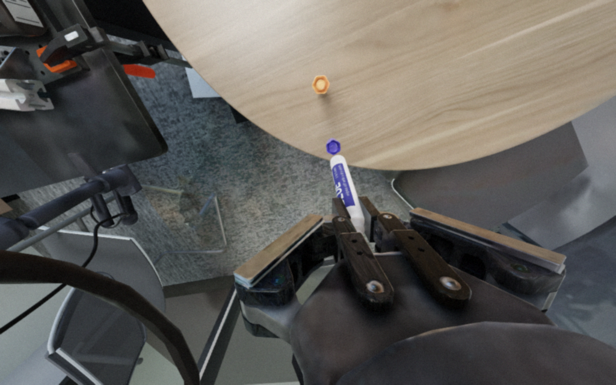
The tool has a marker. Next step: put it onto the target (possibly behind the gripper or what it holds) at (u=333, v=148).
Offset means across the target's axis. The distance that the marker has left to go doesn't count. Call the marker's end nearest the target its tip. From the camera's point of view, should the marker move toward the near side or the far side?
Toward the near side.

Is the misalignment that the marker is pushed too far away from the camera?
Yes

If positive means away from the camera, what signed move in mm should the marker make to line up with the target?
-6 mm

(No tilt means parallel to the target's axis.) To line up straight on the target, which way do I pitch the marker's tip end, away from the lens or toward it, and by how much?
Away from the lens, 14°
